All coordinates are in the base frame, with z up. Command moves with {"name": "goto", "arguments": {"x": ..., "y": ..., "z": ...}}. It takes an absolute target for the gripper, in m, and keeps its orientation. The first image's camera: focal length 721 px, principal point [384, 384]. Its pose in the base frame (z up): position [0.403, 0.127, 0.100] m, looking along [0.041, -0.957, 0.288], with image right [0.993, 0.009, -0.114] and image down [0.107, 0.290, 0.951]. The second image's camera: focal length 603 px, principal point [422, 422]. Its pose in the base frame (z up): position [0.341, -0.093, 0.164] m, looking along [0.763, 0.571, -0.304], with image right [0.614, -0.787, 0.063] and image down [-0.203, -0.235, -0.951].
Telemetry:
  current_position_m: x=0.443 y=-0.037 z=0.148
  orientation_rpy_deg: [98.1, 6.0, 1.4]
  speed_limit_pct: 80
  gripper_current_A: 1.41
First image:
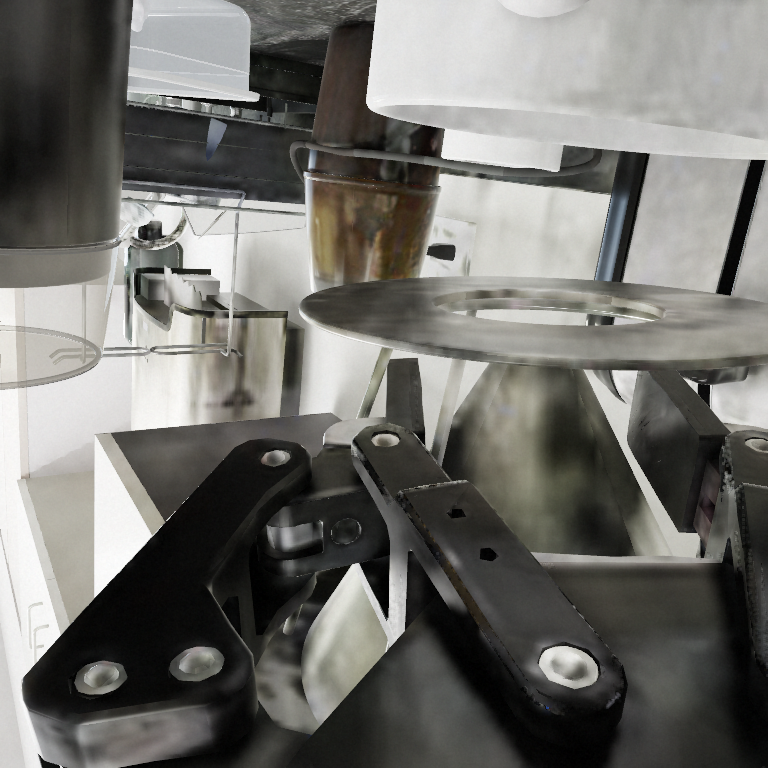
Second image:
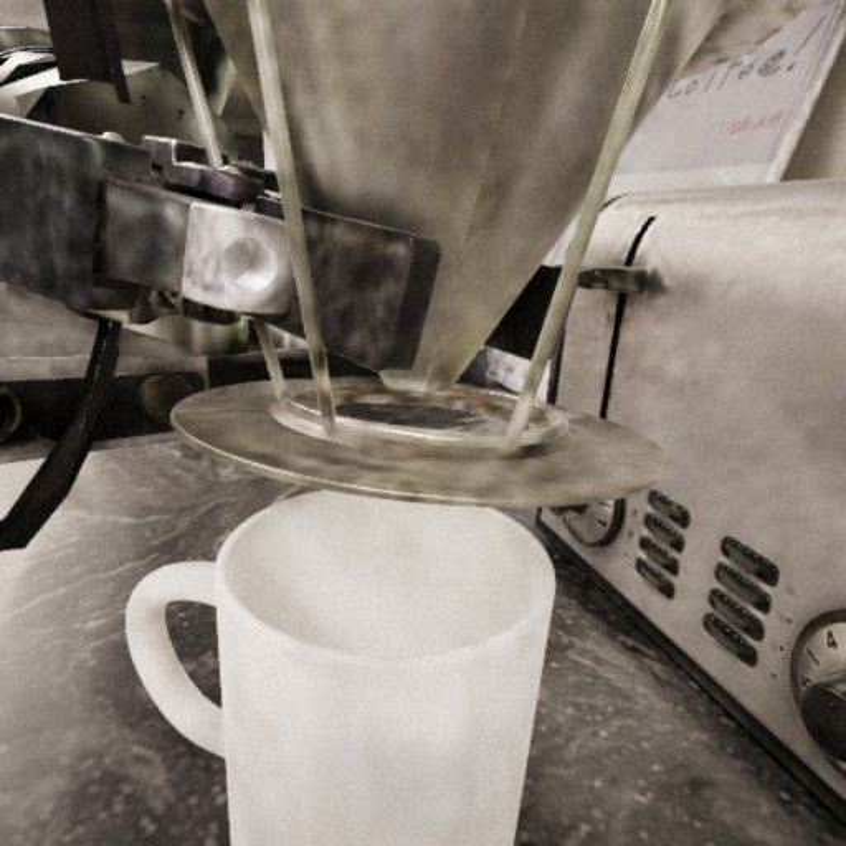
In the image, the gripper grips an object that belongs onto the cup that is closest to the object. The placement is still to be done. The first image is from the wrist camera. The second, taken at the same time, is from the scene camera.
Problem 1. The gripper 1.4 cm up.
{"name": "goto", "arguments": {"x": 0.443, "y": -0.037, "z": 0.162}}

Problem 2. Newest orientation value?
[98.1, 6.0, 1.4]
